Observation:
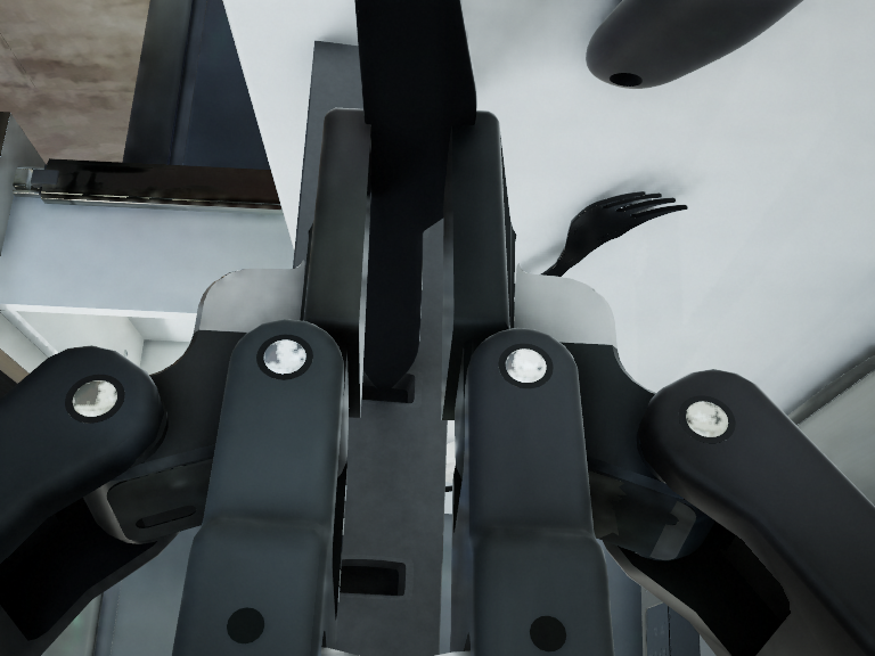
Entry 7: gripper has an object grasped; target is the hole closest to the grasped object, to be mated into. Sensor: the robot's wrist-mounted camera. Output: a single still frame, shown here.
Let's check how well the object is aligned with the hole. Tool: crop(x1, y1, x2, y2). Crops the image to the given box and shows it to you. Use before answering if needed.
crop(320, 330, 440, 450)
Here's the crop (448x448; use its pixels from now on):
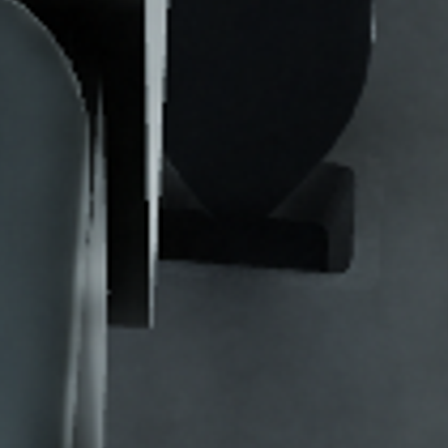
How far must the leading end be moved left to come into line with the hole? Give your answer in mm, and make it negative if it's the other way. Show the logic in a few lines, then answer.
Leading end at (238, 205), hole at (238, 208)
Gap along the axis ≈ 1.7 mm
Pushed straight in, it lands at (235, 212)
Its miss has a component of 1.0 px left
Scale that way ≈ 15.29 px/mm
Offset = 1.0 / 15.29 = 0.1 mm
Final answer: -0.1
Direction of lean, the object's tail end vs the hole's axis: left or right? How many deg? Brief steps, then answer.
Leading end at (238, 205)
30 mm back along its center line: (246, 53)
If it were straight, that would be at (294, 59)
The difference has a component of 46.7 px left
At about 17.39 px/mm, that's 46.7 / 17.39 = 2.7 mm
Its tail end leans asin(2.7 / 30) = 5° that way, so its leading end points right
Final answer: 5 degrees left
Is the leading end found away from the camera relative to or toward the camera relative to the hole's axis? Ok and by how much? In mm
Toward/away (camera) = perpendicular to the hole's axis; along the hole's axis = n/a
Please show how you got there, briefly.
Leading end at (238, 205), hole at (238, 208)
Gap along the axis ≈ 1.7 mm
Pushed straight in, it lands at (235, 212)
Its miss has a component of 4.7 px toward the camera
Scale that way ≈ 14.63 px/mm
Offset = 4.7 / 14.63 = 0.3 mm
Final answer: 0.3 mm toward
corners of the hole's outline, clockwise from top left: (125, 142), (357, 161), (351, 275), (117, 256)
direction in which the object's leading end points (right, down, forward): [-0.07, 0.34, 0.94]
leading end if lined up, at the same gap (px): (241, 201)
